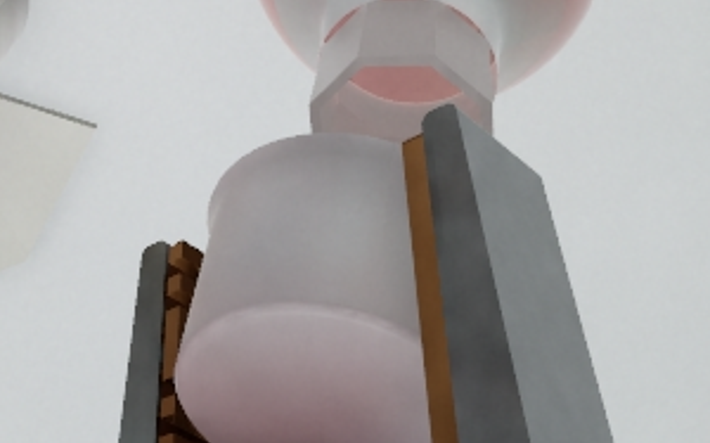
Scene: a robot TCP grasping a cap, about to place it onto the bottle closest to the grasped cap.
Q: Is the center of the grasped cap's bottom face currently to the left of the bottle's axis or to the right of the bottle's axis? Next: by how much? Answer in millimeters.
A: 5 mm left
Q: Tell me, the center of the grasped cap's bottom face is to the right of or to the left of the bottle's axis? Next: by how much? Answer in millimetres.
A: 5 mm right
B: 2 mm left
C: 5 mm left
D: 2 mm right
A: C
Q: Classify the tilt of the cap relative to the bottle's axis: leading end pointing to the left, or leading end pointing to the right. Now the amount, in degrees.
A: 0°
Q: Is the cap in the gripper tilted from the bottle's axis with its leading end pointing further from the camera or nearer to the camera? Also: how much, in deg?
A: 13° nearer
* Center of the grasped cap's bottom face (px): (347, 241)
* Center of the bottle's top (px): (400, 136)
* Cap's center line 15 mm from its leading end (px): (332, 350)
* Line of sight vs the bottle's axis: 28°
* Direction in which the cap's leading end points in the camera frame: [0.24, -0.57, 0.79]
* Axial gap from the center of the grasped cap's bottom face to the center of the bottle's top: 25 mm
